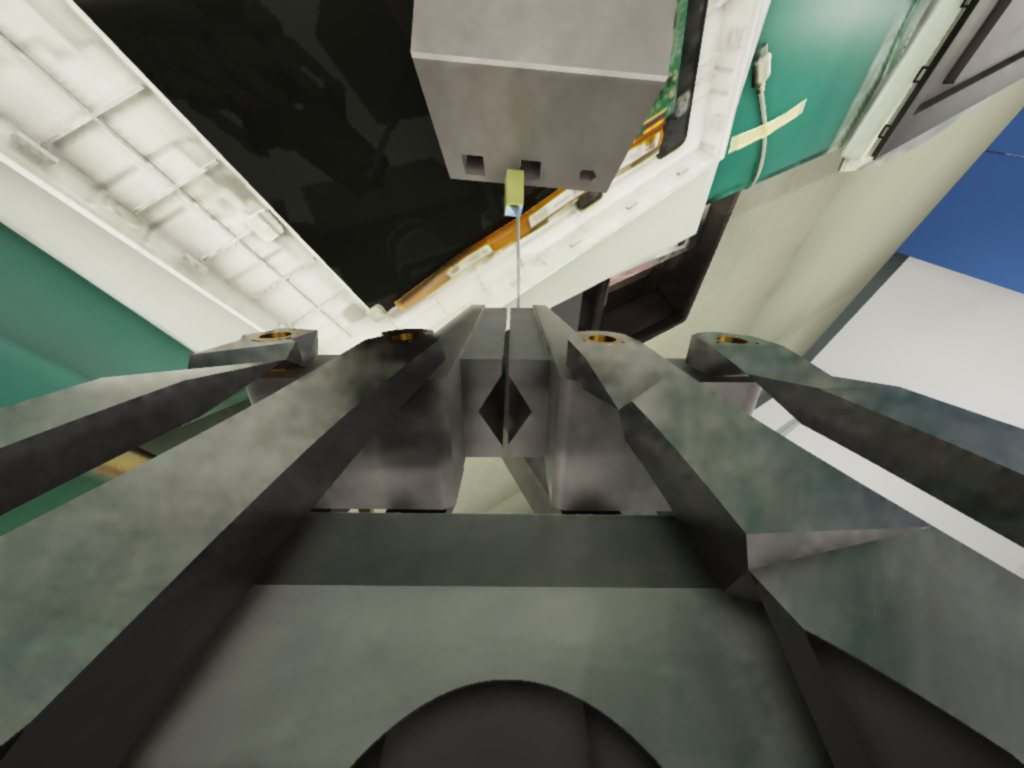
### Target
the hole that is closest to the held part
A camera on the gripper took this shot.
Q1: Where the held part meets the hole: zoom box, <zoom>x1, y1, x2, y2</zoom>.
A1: <zoom>440, 120, 580, 260</zoom>
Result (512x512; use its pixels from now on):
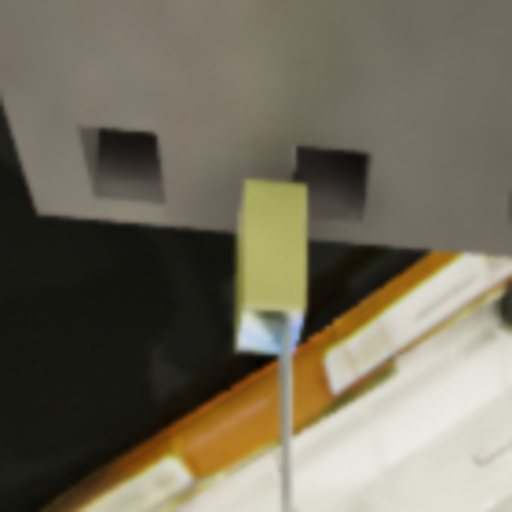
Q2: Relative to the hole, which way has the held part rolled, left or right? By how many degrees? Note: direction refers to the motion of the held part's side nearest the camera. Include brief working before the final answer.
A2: Across its leading end, its midline runs from [240, 203] to [300, 207]
Matched to the hole, that would run from [240, 205] to [301, 206]
So it's rolled about 6° right
Final answer: right, 6°
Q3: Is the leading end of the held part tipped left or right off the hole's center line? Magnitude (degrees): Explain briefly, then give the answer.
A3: Leading end at [270, 205]
20 mm back along its center line: [268, 430]
If it were straight, that would be at [251, 428]
The difference has a component of 16.7 px right
At about 10.91 px/mm, that's 16.7 / 10.91 = 1.5 mm
Its rear end leans asin(1.5 / 20) = 4° that way, so its leading end points left
Final answer: left, 4°
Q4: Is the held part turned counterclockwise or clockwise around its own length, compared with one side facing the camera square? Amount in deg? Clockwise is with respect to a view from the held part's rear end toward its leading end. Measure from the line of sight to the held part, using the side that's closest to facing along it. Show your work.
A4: Across its leading end, its midline runs from [240, 203] to [300, 207]
Square to the camera, that would run from [240, 205] to [301, 205]
So it's rolled about 6° clockwise
Final answer: clockwise, 6°
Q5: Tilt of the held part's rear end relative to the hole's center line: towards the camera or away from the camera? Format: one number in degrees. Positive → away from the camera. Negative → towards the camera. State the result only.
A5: +1
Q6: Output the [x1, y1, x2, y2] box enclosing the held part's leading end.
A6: [236, 173, 307, 235]
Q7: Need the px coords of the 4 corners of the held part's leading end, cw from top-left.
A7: [245, 173], [307, 178], [294, 235], [236, 230]
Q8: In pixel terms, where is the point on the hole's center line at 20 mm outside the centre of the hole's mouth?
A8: [309, 409]
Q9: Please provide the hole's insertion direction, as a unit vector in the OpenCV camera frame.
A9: [0.09, -1.00, -0.04]
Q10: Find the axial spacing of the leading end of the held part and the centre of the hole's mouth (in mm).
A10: 2.3 mm
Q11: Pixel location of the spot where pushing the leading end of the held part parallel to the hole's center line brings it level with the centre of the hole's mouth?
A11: [273, 179]
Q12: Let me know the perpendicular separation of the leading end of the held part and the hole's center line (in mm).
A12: 5.2 mm
